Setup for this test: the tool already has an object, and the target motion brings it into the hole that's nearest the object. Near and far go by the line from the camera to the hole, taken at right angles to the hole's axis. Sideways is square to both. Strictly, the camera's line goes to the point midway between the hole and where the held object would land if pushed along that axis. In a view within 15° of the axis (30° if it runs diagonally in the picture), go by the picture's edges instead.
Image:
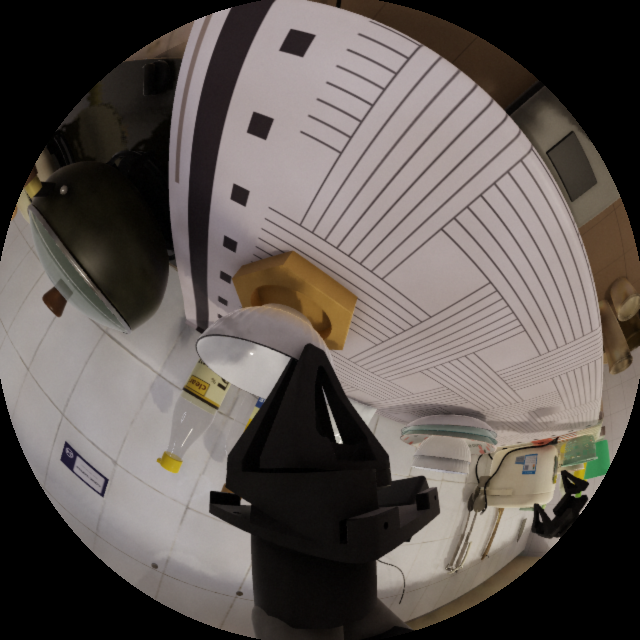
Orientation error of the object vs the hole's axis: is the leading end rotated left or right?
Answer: left
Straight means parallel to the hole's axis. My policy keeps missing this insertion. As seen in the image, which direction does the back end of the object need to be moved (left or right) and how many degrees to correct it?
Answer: Left, 4 degrees
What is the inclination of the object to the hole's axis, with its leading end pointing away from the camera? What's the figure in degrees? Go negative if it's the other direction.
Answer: +5
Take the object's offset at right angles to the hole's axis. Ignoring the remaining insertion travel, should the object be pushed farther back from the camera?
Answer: Yes.
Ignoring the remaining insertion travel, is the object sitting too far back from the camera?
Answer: No.
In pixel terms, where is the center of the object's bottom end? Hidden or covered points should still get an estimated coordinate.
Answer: (283, 324)
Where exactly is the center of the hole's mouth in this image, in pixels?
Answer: (289, 316)
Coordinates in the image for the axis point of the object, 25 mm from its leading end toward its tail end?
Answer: (274, 347)
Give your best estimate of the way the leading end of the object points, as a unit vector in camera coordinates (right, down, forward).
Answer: [0.22, -0.76, 0.60]
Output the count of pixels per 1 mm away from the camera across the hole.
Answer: 0.5
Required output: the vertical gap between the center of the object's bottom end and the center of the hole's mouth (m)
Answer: 0.0125
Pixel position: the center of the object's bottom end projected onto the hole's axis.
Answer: (283, 327)
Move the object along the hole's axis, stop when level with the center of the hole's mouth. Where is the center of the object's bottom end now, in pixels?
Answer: (289, 313)
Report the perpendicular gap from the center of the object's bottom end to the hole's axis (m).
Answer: 0.0054
